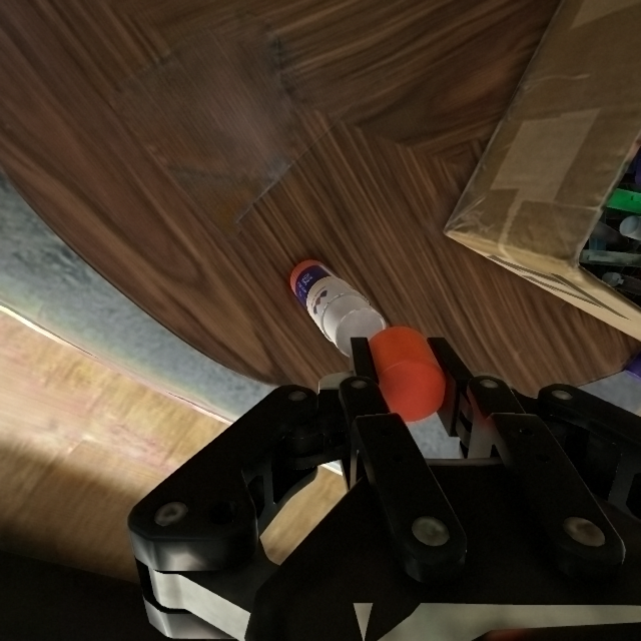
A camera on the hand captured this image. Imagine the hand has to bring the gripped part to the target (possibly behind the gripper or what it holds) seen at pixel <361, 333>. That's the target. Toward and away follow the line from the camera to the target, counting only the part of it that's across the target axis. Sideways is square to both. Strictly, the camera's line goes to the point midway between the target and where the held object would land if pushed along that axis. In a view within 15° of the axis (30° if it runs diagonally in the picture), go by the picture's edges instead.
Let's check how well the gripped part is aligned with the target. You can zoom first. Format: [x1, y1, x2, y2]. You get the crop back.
[300, 270, 460, 430]
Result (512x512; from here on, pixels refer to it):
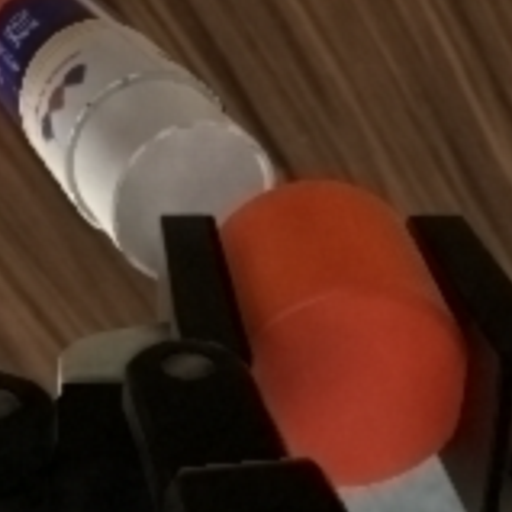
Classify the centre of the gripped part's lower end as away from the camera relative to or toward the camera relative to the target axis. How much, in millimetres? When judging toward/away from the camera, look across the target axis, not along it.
7 mm away
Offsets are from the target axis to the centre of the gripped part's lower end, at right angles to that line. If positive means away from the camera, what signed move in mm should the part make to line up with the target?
-7 mm
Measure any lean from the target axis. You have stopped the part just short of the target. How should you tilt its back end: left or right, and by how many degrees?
Right, 13.1°
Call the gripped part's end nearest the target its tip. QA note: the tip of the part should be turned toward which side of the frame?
Left
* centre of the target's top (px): (194, 203)
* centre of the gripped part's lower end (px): (307, 276)
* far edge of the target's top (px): (247, 256)
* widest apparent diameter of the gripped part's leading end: 218 px
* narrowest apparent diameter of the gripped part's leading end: 184 px
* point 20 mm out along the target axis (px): (249, 262)
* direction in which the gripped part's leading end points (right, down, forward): [-0.03, -0.42, 0.91]
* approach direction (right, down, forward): [-0.25, -0.33, 0.91]
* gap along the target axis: 20 mm
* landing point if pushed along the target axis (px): (246, 215)
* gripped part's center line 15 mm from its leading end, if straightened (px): (362, 329)
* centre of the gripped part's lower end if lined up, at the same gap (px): (250, 263)
